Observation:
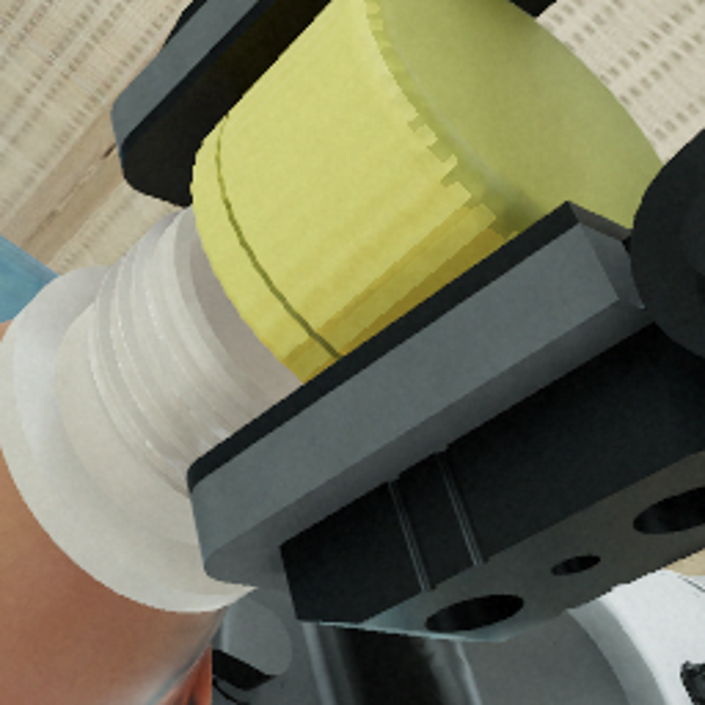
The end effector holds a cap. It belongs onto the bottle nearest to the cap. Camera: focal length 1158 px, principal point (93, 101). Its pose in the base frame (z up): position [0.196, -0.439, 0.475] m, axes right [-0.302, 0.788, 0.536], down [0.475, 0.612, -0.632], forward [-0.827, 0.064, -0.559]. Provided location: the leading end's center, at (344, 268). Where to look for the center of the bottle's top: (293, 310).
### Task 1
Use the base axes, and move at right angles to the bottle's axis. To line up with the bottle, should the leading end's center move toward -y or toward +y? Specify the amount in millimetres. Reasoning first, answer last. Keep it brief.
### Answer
Move toward the bottom of the picture ≈ 0.0 mm, along [0.36, 0.93, 0.00]
Move further from the camera ≈ 0.0 mm, along [-0.93, 0.36, 0.00]
y: 0.0 × 0.93 + 0.0 × 0.36 = 0.0 mm
Answer: 0.0 mm
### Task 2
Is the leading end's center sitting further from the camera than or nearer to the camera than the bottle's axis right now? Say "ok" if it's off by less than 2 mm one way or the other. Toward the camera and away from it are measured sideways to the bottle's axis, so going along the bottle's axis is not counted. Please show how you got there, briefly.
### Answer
Leading end at (344, 268), bottle at (293, 310)
Gap along the axis ≈ 6.5 mm
Pushed straight on, it lands at (293, 310)
Its miss has a component of 0.3 px nearer to the camera
Scale that way ≈ 6.63 px/mm
Offset = 0.3 / 6.63 = 0.0 mm
Answer: ok
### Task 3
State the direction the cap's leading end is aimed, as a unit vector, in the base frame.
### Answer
[-0.02, 0.03, -1.00]
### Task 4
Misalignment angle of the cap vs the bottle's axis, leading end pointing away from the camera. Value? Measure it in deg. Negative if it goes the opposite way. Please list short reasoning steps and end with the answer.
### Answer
If it were straight, the cap would be seen about 59° from end-on
It's seen about 57° from end-on
Its rear end leans 59 - 57 = 2° nearer to the camera, so its leading end points further from the camera
Answer: 2
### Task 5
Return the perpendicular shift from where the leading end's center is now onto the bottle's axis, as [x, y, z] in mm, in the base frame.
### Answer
[0.0, 0.0, 0.0]
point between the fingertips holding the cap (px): (279, 302)
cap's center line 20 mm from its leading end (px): (519, 112)
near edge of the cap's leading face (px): (254, 343)
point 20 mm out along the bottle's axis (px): (461, 169)
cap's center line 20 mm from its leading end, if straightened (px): (526, 114)
